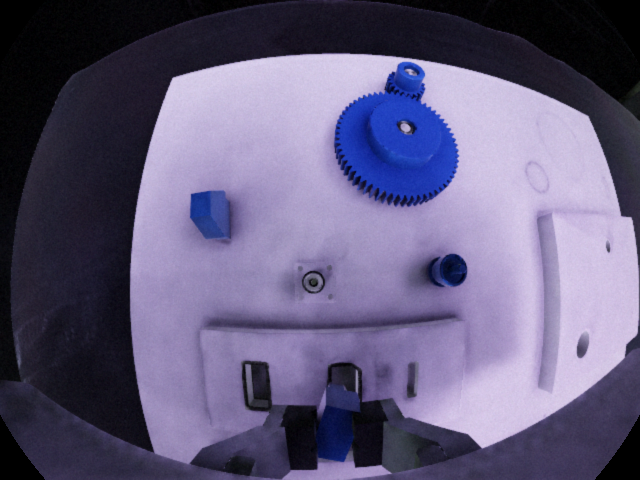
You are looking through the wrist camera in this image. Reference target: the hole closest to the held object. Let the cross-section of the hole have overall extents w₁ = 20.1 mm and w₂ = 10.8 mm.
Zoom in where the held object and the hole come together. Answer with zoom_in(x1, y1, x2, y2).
zoom_in(280, 340, 400, 460)
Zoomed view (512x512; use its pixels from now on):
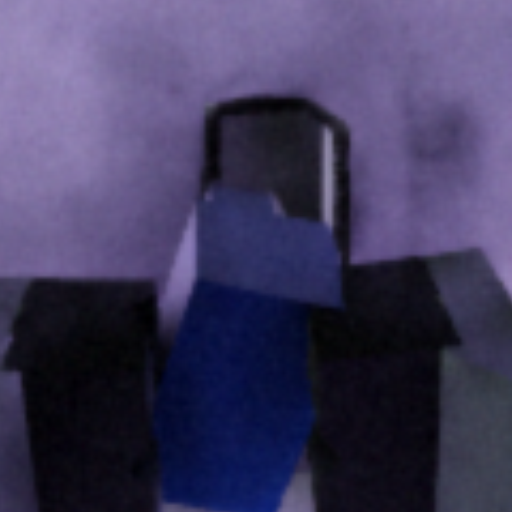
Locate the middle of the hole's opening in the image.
[277, 206]
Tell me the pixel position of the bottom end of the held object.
[227, 259]
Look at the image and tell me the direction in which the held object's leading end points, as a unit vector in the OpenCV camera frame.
[0.03, 0.17, 0.98]
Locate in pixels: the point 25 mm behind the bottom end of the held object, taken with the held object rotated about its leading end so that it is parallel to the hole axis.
[237, 398]
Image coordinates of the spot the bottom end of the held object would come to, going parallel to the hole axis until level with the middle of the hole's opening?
[226, 247]
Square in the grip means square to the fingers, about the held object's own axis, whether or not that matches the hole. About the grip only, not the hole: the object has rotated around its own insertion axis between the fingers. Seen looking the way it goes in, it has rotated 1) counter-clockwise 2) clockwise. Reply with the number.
2
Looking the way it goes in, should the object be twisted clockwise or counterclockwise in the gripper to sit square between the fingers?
It should be twisted counterclockwise in the gripper.
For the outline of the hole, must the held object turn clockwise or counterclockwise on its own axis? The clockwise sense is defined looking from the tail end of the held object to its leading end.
counterclockwise
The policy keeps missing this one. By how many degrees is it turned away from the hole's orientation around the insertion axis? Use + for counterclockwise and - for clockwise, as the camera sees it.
-16°
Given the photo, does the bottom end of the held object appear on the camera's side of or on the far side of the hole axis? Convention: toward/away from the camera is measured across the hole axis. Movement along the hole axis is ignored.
far side
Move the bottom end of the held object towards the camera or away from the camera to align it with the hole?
towards
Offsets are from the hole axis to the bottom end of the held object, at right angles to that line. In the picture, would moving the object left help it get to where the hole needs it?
No
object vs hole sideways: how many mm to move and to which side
5 mm, right
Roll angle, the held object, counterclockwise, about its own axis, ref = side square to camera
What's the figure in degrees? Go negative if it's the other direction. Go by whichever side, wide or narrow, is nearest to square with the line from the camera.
-18
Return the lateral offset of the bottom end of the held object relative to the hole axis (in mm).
7 mm
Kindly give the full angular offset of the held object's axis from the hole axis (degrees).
0°
